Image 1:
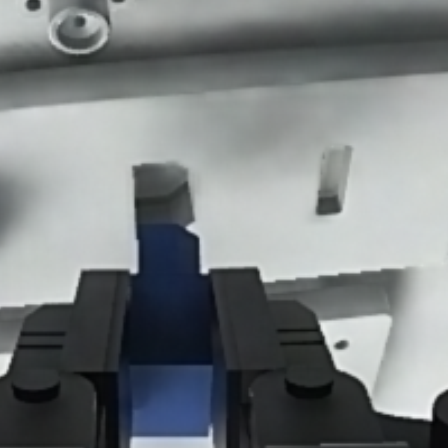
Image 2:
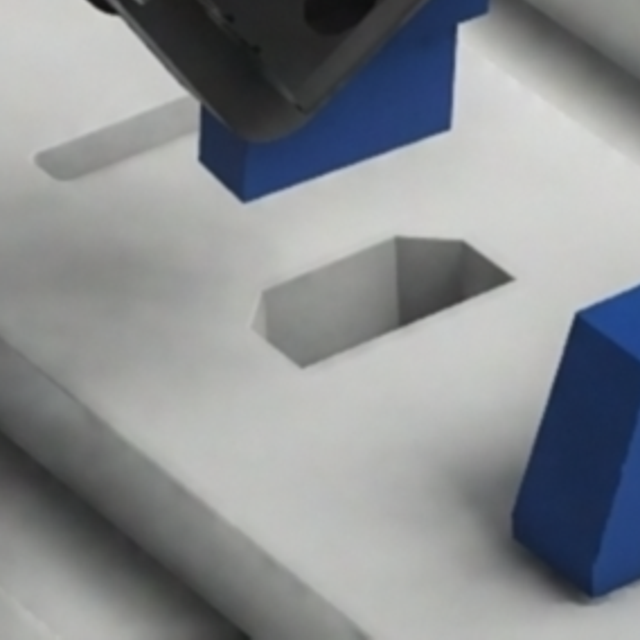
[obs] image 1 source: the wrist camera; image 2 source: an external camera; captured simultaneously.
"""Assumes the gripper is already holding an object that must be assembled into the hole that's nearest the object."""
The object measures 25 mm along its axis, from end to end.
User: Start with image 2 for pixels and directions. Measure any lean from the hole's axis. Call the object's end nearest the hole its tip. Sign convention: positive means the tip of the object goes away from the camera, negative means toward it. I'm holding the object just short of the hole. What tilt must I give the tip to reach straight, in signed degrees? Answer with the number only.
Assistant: -4
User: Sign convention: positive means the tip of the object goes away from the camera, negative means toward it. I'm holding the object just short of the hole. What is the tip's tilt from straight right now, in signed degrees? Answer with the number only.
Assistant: 4
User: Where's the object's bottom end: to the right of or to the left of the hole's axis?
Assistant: Left
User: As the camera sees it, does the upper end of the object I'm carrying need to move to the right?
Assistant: No
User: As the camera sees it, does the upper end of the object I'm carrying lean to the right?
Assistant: Yes
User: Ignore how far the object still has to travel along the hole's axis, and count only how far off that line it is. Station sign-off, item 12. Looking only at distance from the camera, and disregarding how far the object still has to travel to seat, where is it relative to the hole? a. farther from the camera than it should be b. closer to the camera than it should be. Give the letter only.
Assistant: b
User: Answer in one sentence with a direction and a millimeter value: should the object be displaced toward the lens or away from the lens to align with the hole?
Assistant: It should be displaced 4.0 mm away from the lens.
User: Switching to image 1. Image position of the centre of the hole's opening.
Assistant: (165, 201)
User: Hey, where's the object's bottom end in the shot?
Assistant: (168, 259)
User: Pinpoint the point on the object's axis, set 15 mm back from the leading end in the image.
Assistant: (169, 341)
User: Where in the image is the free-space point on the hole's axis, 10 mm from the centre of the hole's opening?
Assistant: (172, 248)
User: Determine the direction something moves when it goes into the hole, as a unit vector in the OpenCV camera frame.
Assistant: [-0.10, -0.76, 0.64]
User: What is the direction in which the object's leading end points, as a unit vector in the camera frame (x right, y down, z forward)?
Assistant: [0.00, -0.79, 0.62]
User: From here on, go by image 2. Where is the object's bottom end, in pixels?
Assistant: (312, 133)
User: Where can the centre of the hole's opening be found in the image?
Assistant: (369, 291)
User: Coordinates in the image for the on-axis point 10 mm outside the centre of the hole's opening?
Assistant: (363, 174)
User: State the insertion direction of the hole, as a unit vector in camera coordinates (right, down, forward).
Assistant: [0.03, 0.86, 0.50]
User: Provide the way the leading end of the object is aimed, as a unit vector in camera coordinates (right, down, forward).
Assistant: [-0.06, 0.83, 0.56]
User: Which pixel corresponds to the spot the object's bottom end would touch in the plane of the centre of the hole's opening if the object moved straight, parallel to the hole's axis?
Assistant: (322, 324)
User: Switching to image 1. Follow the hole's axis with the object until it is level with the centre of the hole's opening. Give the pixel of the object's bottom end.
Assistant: (156, 181)
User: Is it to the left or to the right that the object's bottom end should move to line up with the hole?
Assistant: Right
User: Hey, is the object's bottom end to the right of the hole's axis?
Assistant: No
